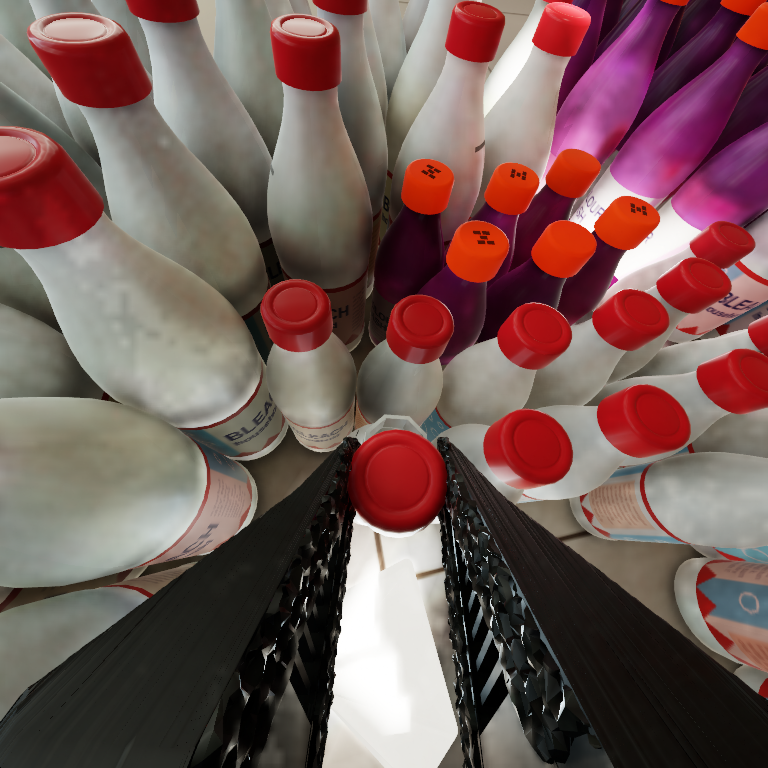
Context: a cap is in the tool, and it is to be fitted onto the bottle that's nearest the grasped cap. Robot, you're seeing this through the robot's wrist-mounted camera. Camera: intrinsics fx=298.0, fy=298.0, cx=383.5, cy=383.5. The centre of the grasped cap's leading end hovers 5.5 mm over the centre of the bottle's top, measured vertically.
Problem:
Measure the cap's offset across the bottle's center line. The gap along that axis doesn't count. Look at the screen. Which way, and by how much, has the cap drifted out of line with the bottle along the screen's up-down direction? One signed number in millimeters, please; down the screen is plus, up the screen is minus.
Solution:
+14 mm
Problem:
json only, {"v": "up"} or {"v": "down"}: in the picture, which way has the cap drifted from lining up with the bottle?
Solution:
{"v": "down"}
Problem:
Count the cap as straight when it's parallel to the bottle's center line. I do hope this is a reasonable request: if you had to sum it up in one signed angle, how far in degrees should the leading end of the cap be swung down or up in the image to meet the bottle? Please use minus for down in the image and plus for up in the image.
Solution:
+5°
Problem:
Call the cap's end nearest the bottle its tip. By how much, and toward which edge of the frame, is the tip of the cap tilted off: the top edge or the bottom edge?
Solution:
5° toward the bottom edge
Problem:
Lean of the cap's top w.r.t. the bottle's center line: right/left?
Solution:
left
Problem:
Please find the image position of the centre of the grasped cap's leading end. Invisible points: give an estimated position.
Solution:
(397, 486)
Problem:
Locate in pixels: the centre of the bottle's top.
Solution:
(396, 445)
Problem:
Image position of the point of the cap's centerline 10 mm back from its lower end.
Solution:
(397, 479)
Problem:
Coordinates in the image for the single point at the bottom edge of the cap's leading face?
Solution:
(398, 538)
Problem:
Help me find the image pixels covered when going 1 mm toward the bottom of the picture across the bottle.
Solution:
2.8
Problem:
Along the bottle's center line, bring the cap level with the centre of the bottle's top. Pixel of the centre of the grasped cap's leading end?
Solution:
(394, 488)
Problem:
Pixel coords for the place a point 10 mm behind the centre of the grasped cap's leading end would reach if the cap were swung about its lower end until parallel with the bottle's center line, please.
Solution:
(402, 482)
